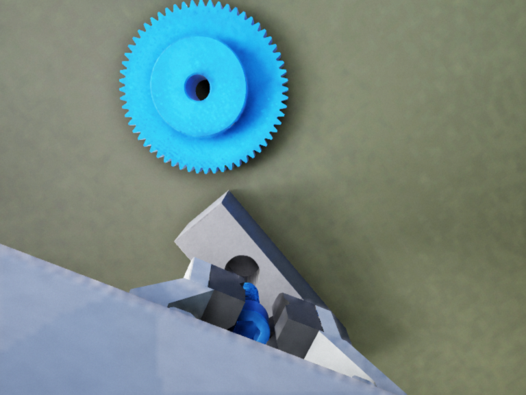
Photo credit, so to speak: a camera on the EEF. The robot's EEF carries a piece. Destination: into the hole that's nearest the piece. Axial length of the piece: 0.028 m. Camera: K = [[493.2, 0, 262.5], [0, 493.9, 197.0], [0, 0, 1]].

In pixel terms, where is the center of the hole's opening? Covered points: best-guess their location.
[242, 273]
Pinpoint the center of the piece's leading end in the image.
[245, 293]
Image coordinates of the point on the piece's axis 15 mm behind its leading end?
[246, 313]
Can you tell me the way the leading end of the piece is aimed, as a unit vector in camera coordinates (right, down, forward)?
[-0.04, -0.17, 0.98]
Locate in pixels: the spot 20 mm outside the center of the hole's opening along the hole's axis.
[238, 293]
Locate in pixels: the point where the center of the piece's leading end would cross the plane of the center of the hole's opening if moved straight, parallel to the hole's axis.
[248, 276]
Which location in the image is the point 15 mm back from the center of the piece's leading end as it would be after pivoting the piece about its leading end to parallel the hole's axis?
[243, 312]
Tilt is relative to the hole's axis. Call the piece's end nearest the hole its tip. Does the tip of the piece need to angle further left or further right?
Further right
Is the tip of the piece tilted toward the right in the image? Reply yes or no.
no
